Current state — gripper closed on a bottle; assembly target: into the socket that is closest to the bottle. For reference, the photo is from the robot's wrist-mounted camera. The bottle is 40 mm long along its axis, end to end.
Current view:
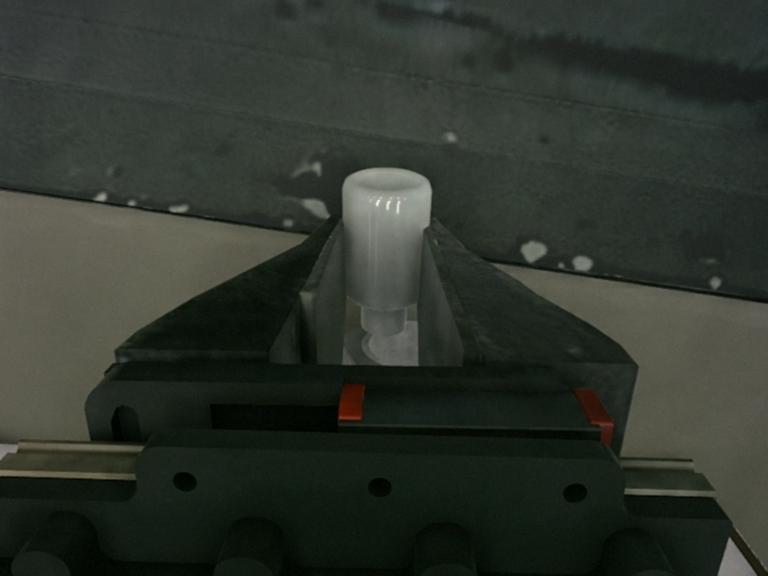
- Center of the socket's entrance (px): (413, 344)
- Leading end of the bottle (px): (383, 323)
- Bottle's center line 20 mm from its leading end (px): (385, 256)
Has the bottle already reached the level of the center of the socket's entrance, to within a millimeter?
No
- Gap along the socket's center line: 7.0 mm
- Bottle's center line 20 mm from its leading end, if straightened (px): (385, 253)
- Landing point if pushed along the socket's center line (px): (383, 346)
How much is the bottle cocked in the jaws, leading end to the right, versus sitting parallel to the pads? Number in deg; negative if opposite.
-0.5
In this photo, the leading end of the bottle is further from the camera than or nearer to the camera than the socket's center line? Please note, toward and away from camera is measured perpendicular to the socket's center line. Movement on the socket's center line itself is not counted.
Nearer
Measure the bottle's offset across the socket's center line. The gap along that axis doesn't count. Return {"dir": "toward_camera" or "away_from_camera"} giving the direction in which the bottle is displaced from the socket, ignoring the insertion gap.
{"dir": "toward_camera"}
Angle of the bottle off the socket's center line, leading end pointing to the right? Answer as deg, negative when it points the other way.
-0.7
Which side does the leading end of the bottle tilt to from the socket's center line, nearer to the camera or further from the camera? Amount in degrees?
5.9° further
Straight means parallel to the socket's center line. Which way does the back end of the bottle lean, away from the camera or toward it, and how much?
Toward the camera, 5.9 degrees.
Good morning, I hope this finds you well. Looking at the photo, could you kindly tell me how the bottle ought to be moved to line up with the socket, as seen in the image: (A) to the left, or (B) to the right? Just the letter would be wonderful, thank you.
B
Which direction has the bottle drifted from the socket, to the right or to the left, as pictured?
It has drifted to the left.
